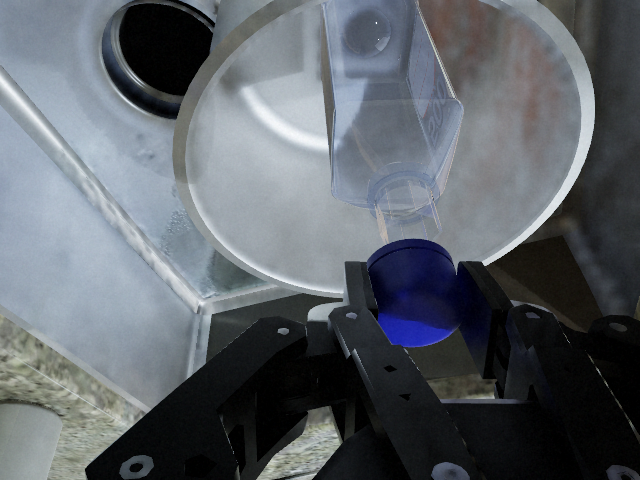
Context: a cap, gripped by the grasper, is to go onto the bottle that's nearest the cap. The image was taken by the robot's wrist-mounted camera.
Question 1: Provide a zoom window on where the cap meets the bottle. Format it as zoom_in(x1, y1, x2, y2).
zoom_in(250, 100, 550, 400)
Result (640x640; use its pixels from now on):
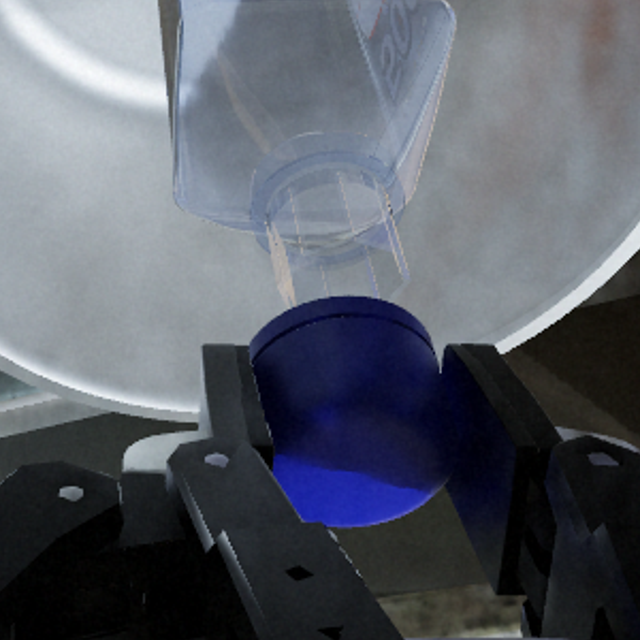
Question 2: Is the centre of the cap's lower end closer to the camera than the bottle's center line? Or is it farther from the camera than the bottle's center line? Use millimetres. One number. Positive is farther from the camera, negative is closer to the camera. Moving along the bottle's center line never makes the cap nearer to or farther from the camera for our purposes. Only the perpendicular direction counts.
-17
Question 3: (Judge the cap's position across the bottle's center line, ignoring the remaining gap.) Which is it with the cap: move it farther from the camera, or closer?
Move it farther from the camera, 17 mm.
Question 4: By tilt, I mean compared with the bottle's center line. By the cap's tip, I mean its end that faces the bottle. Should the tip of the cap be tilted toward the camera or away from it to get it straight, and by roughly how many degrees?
Toward the camera, 7.5°
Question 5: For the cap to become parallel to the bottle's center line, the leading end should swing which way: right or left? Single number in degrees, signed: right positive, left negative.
-0.2
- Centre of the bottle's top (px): (344, 284)
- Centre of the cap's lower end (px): (336, 368)
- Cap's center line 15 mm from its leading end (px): (350, 437)
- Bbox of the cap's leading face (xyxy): [240, 296, 433, 432]
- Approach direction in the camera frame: [-0.05, -0.74, 0.67]
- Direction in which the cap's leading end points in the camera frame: [-0.01, -0.66, 0.76]
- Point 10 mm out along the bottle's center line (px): (353, 322)
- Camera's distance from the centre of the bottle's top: 21.1 cm
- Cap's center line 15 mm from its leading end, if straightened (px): (352, 444)
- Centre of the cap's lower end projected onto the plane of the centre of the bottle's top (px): (307, 231)
